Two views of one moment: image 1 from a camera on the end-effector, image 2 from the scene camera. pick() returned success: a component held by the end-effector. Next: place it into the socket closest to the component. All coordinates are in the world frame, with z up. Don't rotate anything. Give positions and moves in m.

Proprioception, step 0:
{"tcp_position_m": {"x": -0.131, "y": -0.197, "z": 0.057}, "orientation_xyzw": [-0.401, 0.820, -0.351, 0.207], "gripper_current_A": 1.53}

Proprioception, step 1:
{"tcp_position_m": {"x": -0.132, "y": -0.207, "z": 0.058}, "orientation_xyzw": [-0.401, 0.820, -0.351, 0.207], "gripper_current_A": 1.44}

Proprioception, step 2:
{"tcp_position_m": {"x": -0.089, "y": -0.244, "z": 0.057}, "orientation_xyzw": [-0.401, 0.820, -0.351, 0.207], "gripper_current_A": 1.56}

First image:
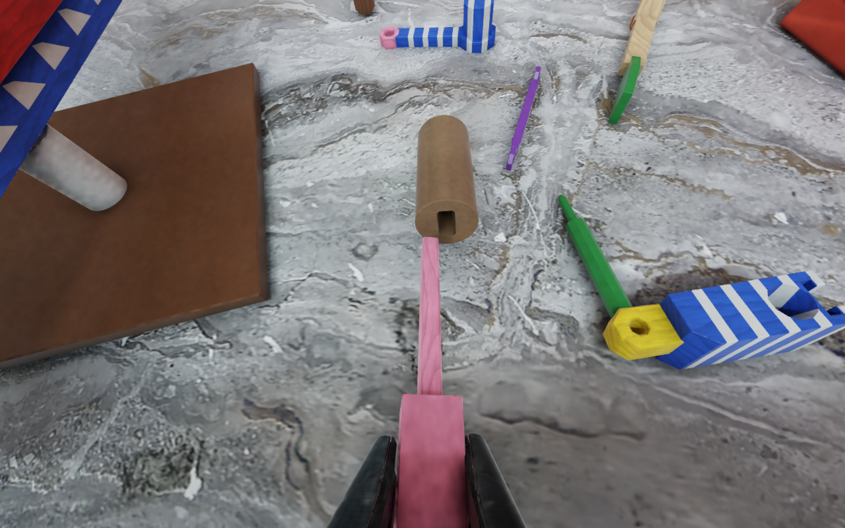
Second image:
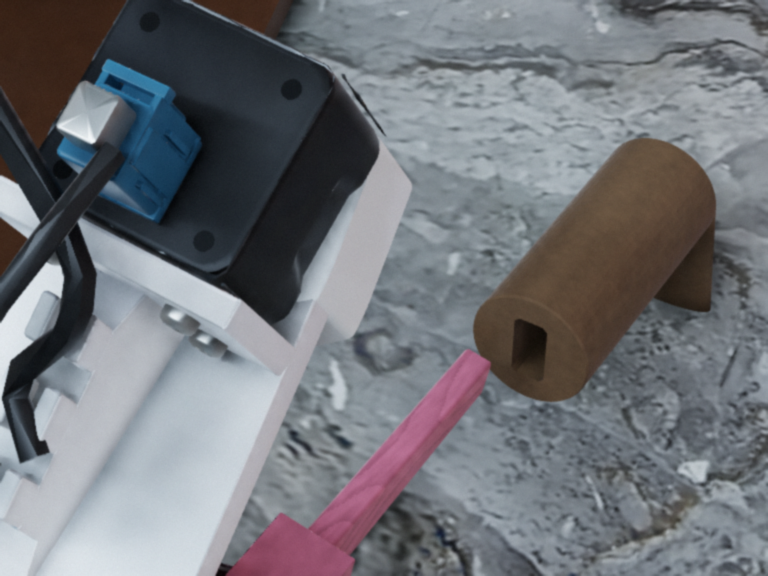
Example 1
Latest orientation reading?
[-0.401, 0.820, -0.351, 0.207]
